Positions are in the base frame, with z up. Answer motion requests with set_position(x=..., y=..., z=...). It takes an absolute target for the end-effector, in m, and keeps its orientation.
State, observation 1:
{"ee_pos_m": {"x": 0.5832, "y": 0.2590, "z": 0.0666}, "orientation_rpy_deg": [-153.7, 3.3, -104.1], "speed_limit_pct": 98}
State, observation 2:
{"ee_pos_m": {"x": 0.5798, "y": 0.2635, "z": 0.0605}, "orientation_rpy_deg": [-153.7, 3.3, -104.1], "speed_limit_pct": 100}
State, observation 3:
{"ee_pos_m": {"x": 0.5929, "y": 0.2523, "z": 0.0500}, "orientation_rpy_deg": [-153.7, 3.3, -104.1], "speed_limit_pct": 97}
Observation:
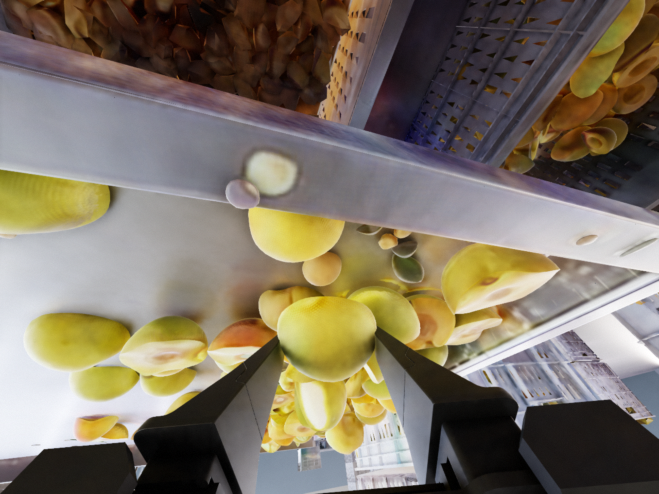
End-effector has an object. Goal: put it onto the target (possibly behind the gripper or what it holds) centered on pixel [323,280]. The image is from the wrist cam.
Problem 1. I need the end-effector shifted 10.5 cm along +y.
set_position(x=0.5929, y=0.3573, z=0.0500)

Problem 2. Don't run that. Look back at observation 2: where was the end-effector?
{"x": 0.5798, "y": 0.2635, "z": 0.0605}
